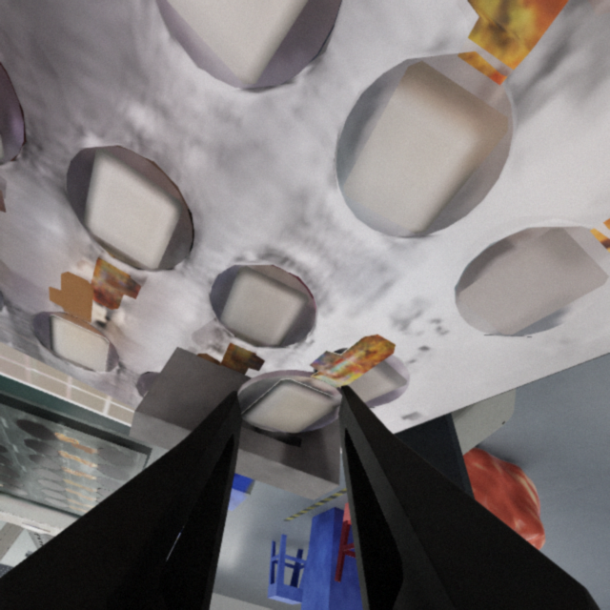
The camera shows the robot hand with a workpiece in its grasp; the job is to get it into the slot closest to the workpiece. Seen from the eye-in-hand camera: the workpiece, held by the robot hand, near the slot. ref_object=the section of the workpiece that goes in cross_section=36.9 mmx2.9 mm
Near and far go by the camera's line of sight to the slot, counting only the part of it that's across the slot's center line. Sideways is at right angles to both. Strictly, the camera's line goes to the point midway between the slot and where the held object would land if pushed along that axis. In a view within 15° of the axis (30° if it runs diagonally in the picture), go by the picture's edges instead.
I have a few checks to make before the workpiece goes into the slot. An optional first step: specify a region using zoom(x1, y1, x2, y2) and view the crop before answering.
zoom(200, 260, 440, 500)
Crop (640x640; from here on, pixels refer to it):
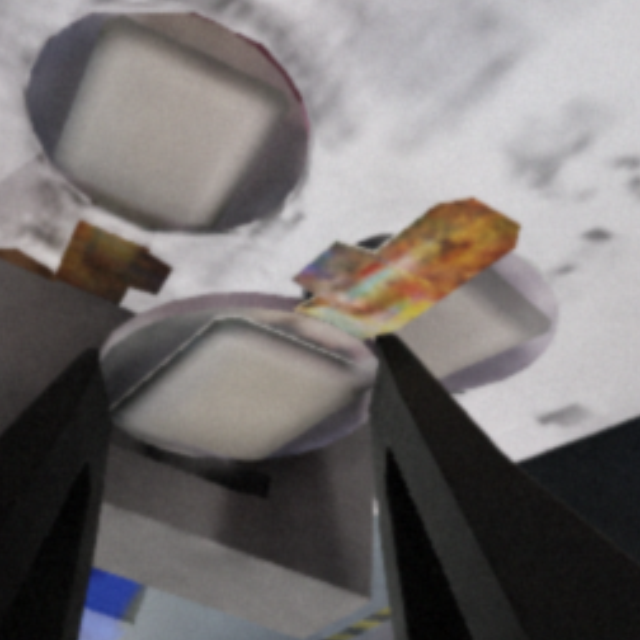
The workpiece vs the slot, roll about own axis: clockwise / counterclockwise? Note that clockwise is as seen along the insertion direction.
Counterclockwise
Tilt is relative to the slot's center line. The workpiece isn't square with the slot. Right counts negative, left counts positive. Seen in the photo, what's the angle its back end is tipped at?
-7°
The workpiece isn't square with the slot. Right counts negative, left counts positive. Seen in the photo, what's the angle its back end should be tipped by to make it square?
7°
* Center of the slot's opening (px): (163, 449)
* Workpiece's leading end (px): (168, 443)
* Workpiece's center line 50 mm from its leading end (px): (369, 292)
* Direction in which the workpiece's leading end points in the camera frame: [-0.58, 0.60, 0.55]
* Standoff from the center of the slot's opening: 0.22 cm
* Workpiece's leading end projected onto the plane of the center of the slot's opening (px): (163, 448)
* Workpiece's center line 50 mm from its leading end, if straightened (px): (322, 273)
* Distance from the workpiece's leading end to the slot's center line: 0.02 cm
